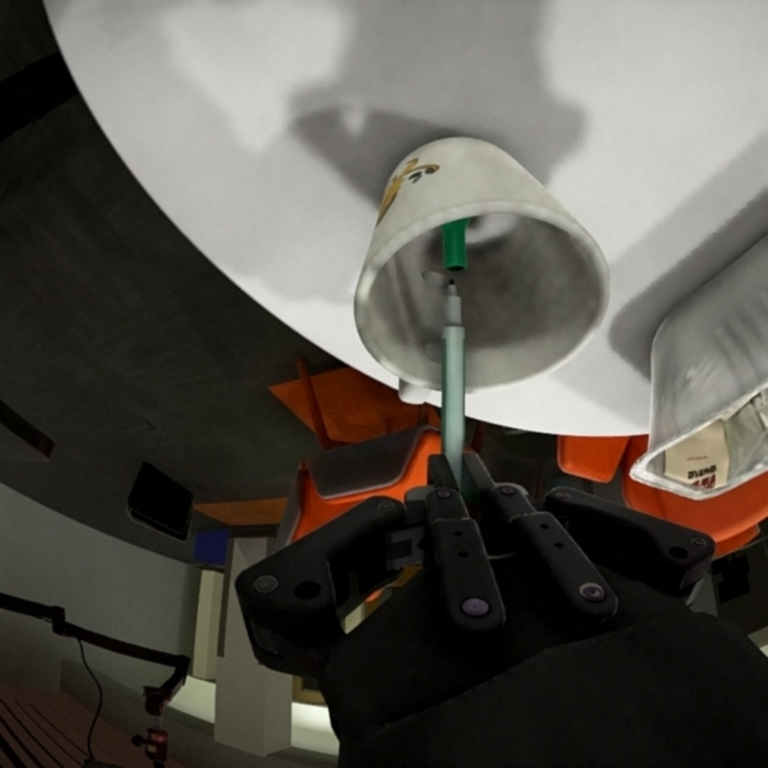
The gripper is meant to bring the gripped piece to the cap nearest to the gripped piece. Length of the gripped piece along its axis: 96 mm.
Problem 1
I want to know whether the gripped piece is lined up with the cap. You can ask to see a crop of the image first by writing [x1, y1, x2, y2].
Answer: [370, 220, 500, 350]
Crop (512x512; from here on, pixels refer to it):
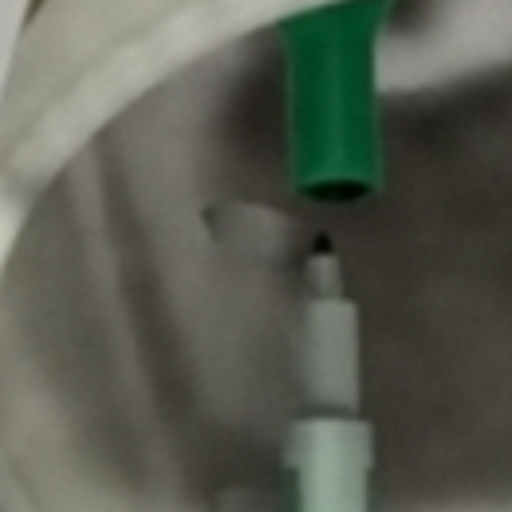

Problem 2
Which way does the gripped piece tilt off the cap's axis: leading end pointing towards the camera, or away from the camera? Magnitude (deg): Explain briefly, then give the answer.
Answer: Leading end at (322, 231)
20 mm back along its center line: (326, 411)
If it were straight, that would be at (328, 408)
The difference has a component of 2.9 px away from the camera
At about 1.87 px/mm, that's 2.9 / 1.87 = 1.6 mm
Its back end leans asin(1.6 / 20) = 5° that way, so its leading end points towards the camera
So: Towards, 5°

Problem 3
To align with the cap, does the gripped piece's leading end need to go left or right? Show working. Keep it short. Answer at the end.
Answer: Leading end at (322, 231), cap at (337, 190)
Gap along the axis ≈ 6.0 mm
Pushed straight in, it lands at (319, 180)
Its miss has a component of 16.9 px left
Scale that way ≈ 8.93 px/mm
Offset = 16.9 / 8.93 = 1.9 mm
So: Right

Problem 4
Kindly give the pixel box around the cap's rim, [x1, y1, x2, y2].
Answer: [305, 179, 369, 200]

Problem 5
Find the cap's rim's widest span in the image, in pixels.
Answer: 64 px

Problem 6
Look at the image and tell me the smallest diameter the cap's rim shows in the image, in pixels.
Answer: 21 px

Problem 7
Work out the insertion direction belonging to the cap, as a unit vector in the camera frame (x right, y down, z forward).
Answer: [0.00, -1.00, 0.05]
